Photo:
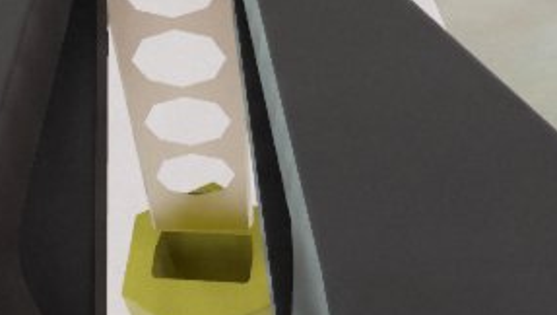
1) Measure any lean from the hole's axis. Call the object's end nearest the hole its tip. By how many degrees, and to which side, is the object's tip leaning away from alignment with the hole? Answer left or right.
4 degrees, left

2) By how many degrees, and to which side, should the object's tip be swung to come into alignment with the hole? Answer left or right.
4 degrees, right

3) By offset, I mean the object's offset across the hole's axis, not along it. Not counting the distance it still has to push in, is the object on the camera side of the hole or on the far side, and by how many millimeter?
On the far side, 3.0 mm.

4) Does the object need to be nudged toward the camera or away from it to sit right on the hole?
Toward it

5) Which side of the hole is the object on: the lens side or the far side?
the far side

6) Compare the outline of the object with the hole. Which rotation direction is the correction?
Clockwise

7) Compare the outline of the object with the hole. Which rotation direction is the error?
Counterclockwise

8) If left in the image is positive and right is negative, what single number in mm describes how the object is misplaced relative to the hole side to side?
-2.2 mm

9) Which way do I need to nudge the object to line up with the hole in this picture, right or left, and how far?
Left, 2.2 mm
